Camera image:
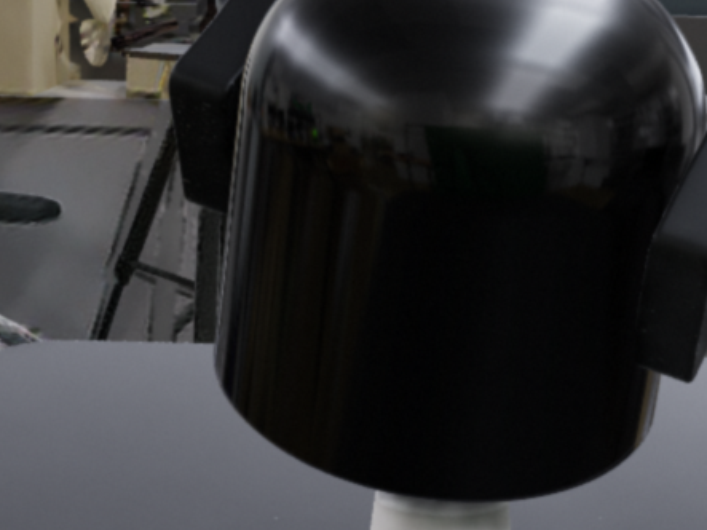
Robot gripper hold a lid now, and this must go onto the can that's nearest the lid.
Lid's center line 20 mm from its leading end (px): [455, 225]
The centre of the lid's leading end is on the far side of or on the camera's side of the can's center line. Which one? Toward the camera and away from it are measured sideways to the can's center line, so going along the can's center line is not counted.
Far side
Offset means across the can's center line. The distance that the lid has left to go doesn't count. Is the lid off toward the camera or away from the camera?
away from the camera
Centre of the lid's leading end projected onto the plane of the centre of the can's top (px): [431, 466]
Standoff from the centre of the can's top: 0.0120 m
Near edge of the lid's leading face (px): [420, 500]
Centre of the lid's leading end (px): [434, 370]
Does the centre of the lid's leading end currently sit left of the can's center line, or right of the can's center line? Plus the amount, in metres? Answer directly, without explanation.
0.0013 m left
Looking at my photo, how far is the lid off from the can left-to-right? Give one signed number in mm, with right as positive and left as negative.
-1.3 mm
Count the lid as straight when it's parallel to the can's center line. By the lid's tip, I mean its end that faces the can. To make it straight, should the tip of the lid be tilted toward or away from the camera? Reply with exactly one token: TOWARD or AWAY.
TOWARD
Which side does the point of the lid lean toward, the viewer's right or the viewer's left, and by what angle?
The viewer's left, 6°
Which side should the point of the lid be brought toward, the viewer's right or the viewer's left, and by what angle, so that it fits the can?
The viewer's right, 6°
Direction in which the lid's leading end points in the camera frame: [-0.10, 0.86, 0.50]
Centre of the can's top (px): [441, 487]
